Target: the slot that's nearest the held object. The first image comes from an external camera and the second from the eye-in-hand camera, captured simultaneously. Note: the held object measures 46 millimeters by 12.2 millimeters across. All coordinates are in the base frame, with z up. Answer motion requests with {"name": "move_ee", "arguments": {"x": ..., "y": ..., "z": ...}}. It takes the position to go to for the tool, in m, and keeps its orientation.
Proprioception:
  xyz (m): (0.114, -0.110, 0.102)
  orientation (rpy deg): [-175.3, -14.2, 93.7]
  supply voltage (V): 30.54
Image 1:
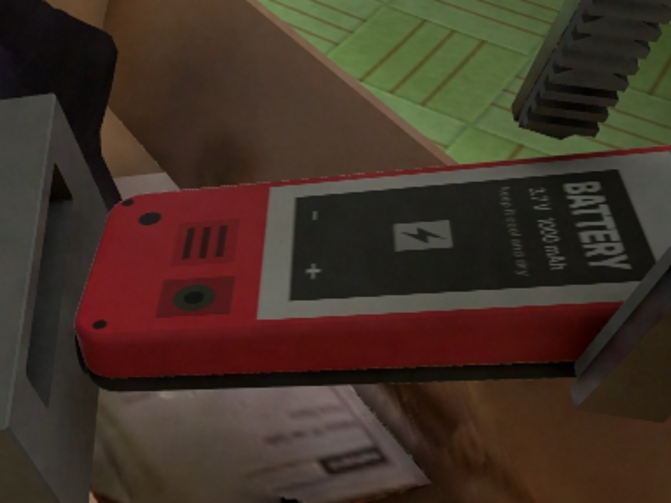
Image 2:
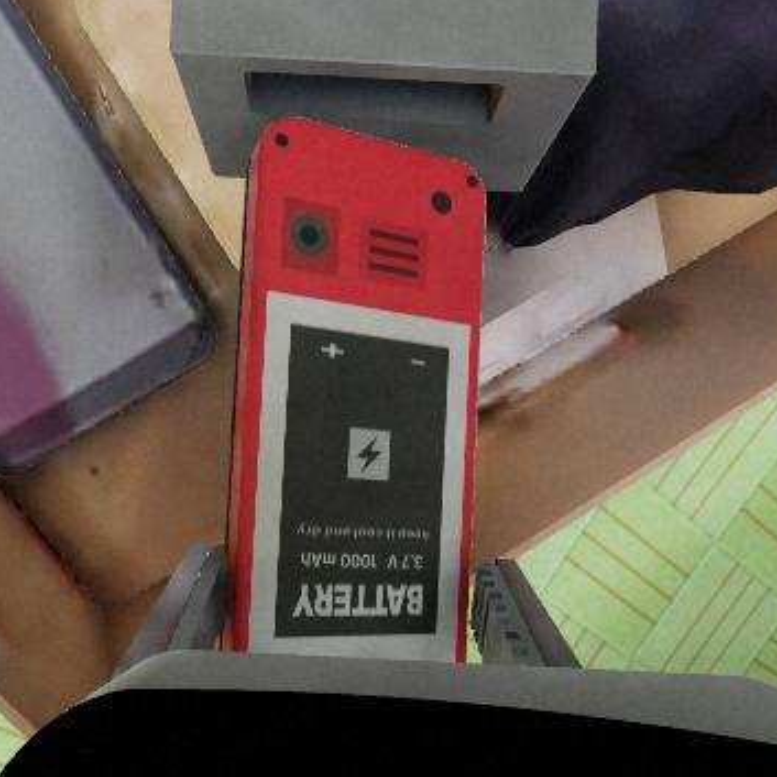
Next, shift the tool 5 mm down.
{"name": "move_ee", "arguments": {"x": 0.114, "y": -0.110, "z": 0.097}}
